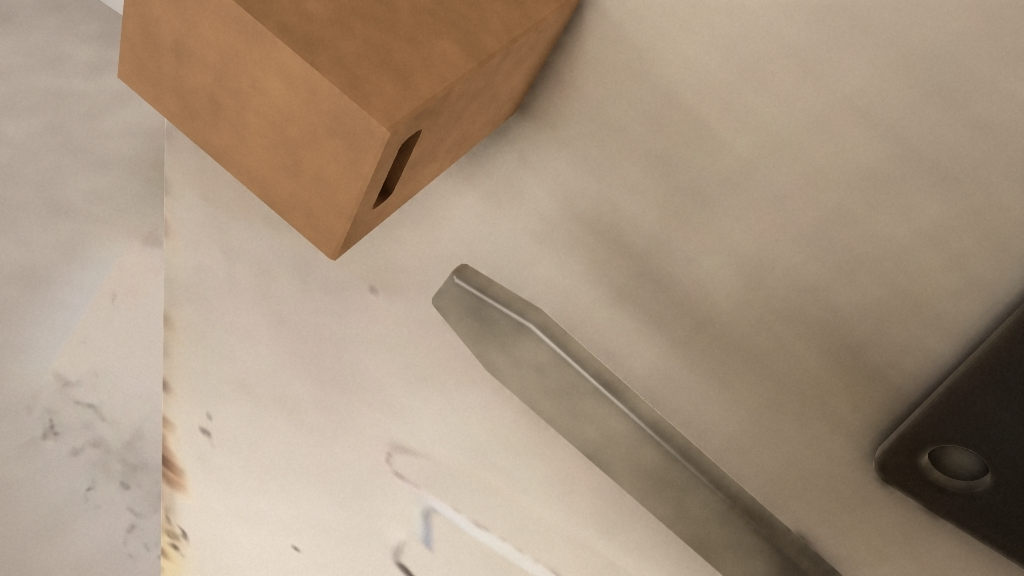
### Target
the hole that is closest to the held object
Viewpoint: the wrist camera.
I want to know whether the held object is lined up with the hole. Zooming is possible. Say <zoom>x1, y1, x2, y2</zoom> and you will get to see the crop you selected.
<zoom>310, 80, 780, 550</zoom>
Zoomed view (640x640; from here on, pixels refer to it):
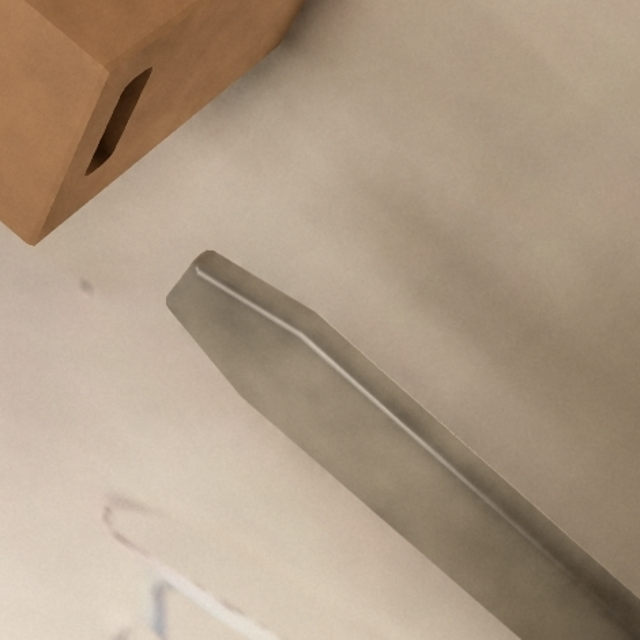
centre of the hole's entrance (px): (117,123)
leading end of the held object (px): (183,273)
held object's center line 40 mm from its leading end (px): (534,579)
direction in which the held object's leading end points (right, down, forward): [-0.75, -0.66, 0.00]
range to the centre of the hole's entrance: 10.6 cm
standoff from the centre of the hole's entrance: 12.2 mm
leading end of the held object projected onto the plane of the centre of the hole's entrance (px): (77,182)
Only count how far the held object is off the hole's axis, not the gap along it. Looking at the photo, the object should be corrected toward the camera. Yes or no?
Yes
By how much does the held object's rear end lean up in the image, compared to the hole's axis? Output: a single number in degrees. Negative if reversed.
-0.9
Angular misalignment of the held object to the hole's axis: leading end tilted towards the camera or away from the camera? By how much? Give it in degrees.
towards, 3.7°
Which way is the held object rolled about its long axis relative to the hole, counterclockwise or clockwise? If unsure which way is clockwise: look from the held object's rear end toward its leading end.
clockwise
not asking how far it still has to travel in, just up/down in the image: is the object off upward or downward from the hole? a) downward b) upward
a
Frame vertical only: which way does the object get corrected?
Toward the top
